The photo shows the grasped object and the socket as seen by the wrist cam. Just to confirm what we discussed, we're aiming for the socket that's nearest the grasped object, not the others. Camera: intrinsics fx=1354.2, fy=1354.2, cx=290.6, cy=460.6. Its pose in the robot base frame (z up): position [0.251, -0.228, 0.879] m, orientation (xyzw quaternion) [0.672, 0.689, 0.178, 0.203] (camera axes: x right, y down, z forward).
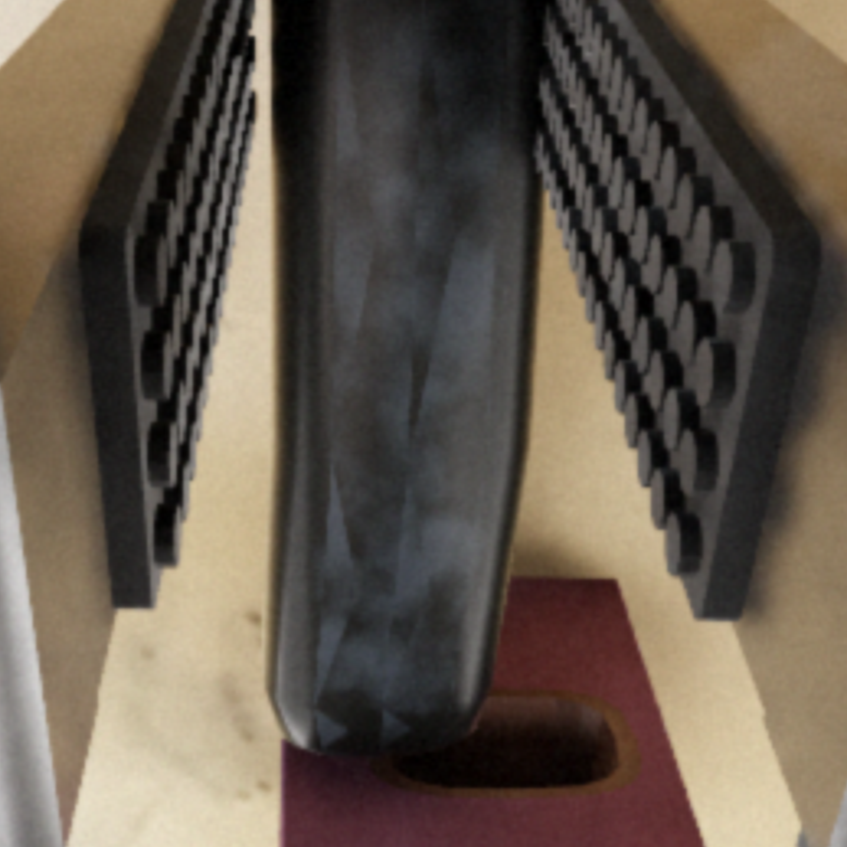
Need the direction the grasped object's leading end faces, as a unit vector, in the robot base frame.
[1.00, 0.02, 0.01]
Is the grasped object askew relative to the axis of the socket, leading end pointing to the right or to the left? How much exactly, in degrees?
1 degree right
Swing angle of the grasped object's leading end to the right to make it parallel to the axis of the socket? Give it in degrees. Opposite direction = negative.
-1
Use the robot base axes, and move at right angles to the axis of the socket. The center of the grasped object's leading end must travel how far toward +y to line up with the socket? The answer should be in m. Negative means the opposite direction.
0.0150
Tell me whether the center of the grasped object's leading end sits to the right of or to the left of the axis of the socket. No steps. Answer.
Left
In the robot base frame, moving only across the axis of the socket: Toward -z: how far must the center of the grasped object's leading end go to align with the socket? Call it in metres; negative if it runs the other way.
0.0014
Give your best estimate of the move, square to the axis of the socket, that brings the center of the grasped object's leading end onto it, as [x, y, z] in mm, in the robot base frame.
[0.0, 15.0, -1.4]
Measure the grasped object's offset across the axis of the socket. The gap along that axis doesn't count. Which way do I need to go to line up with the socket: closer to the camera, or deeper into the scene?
Deeper into the scene.
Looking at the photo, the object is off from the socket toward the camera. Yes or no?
Yes
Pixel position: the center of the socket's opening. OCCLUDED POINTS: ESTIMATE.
(500, 740)
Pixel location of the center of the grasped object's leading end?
(373, 734)
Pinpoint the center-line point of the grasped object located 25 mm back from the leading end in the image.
(379, 556)
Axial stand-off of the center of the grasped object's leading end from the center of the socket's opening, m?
0.0016 m
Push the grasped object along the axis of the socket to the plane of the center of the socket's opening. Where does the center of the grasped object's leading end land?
(372, 744)
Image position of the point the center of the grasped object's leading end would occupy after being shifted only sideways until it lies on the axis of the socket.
(501, 730)
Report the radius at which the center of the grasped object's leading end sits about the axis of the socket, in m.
0.0150
